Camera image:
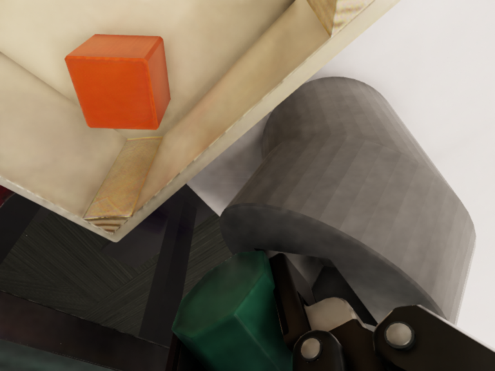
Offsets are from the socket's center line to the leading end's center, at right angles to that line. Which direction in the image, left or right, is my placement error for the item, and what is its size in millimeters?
Left, 10.9 mm
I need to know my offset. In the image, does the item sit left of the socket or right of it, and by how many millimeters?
Left of it, 10.9 mm
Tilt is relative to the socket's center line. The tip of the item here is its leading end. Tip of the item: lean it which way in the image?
Left
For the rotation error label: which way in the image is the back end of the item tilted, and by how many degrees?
Left, 4°
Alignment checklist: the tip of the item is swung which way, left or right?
right
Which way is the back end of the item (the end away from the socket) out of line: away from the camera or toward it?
Toward it
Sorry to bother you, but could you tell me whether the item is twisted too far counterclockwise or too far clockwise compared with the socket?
Counterclockwise
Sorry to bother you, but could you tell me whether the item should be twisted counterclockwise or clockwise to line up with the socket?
Clockwise
